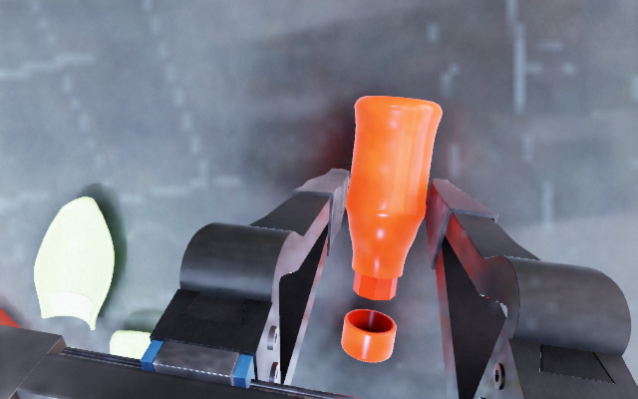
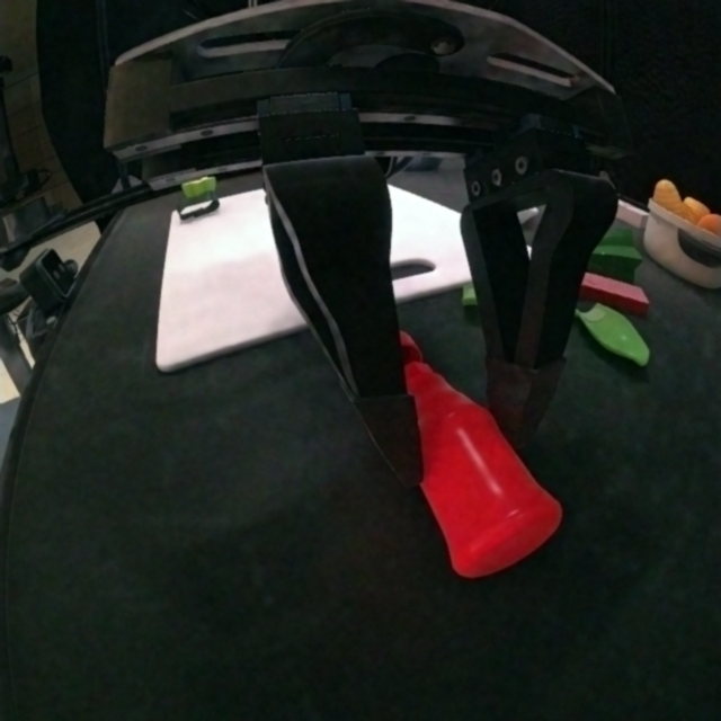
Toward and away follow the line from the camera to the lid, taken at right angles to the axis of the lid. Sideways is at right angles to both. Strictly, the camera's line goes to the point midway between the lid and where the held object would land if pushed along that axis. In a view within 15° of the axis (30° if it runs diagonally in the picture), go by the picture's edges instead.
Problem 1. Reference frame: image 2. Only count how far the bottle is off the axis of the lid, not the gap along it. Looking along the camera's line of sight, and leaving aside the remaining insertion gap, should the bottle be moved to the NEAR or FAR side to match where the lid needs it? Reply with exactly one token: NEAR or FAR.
FAR
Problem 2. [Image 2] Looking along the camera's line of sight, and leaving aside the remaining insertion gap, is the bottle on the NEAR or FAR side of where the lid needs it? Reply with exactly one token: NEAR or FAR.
NEAR
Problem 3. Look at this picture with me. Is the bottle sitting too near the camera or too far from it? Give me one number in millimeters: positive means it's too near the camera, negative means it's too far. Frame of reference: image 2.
+1.7 mm
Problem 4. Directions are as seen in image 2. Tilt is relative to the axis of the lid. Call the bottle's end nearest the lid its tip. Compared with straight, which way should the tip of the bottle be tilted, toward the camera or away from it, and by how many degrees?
Away from the camera, 2°
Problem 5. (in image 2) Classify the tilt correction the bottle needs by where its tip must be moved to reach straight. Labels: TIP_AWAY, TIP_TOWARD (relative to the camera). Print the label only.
TIP_AWAY
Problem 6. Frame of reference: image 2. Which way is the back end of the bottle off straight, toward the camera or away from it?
Away from the camera, by 2°.
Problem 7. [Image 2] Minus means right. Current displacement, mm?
-1.4 mm
